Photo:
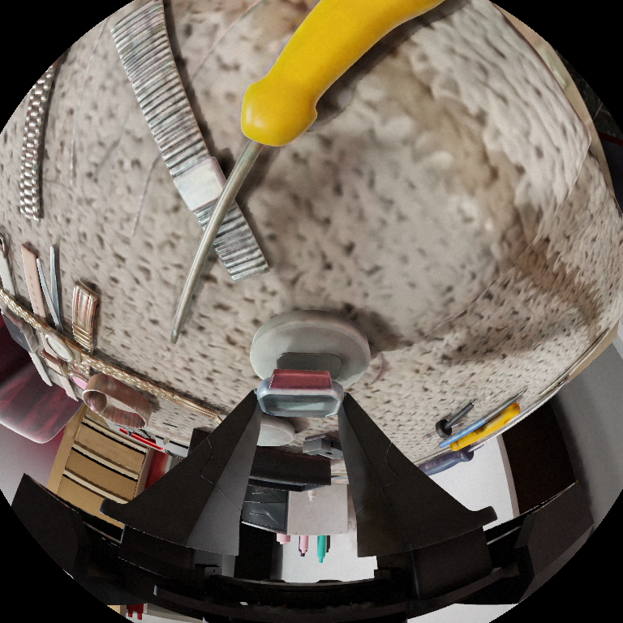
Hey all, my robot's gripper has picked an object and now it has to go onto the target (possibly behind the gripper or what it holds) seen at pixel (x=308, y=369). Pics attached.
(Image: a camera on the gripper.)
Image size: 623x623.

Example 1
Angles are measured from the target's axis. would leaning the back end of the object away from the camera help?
no
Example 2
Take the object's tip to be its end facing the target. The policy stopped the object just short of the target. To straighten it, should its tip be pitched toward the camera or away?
Its tip should be pitched away from the camera.
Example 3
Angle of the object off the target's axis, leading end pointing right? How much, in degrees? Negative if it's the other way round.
0
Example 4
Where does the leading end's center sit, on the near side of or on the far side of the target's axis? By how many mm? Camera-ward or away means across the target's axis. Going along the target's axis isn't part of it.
Near side, 0.7 mm
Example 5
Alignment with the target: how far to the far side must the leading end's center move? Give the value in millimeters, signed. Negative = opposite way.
+0.7
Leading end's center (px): (300, 391)
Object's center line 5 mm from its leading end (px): (300, 401)
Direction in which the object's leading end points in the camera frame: [0.00, -0.72, 0.69]
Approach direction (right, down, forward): [0.00, -0.66, 0.75]
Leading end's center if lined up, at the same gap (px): (308, 392)
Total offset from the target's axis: 3.6 mm
